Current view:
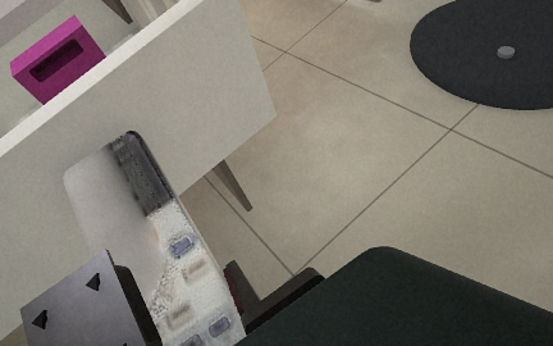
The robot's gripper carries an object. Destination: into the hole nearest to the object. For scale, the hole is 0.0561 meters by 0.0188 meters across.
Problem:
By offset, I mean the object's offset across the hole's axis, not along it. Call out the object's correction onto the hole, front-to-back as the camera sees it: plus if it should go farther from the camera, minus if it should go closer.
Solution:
+9.6 mm
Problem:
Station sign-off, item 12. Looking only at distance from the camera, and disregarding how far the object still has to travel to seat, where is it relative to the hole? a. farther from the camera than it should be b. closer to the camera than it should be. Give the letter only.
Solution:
b
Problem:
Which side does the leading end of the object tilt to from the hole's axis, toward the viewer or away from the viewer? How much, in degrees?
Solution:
18 deg toward
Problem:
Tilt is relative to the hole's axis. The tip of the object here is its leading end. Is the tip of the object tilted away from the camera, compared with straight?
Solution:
No
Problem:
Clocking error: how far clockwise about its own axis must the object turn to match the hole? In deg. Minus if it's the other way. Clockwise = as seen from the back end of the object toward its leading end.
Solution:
-2
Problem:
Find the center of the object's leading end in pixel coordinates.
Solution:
(101, 152)
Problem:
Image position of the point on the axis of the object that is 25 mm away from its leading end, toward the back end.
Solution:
(117, 187)
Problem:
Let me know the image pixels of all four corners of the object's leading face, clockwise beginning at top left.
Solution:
(62, 170), (129, 127), (137, 136), (75, 176)
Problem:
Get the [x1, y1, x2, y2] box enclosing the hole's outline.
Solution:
[27, 37, 84, 83]
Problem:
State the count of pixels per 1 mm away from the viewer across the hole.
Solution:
0.9
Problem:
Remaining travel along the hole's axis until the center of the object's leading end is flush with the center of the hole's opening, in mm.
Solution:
Can't tell exactly from this far: probably 147 to 182 mm. A closer look would help.
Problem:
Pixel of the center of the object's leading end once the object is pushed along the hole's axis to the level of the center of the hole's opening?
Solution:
(55, 52)
